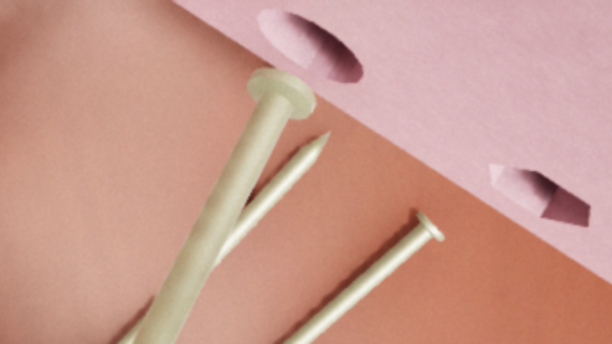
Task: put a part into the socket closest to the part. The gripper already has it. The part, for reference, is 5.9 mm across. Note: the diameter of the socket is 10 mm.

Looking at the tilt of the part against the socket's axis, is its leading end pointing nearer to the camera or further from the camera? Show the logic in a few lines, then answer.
If it were straight, the part would be seen about 73° from end-on
It's seen about 63° from end-on
Its tail end leans 73 - 63 = 10° nearer to the camera, so its leading end points further from the camera
Final answer: Further

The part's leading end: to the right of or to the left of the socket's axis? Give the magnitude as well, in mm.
0.0 mm

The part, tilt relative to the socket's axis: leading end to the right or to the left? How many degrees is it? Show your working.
Leading end at [283, 89]
20 mm back along its center line: [177, 294]
If it were straight, that would be at [157, 290]
The difference has a component of 18.9 px to the right
At about 12.19 px/mm, that's 18.9 / 12.19 = 1.6 mm
Its tail end leans asin(1.6 / 20) = 5° that way, so its leading end points to the left
Final answer: 5 degrees left

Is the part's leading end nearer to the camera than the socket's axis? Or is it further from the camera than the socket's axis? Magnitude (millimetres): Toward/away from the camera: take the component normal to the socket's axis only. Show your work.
Leading end at [283, 89], socket at [309, 47]
Gap along the axis ≈ 3.6 mm
Pushed straight in, it lands at [305, 54]
Its miss has a component of 8.0 px further from the camera
Scale that way ≈ 4.26 px/mm
Offset = 8.0 / 4.26 = 1.9 mm
Final answer: 1.9 mm further

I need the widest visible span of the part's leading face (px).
71

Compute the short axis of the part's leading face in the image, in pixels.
33

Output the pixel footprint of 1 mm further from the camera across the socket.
4.4

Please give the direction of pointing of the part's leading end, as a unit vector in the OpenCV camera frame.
[0.46, -0.87, 0.20]
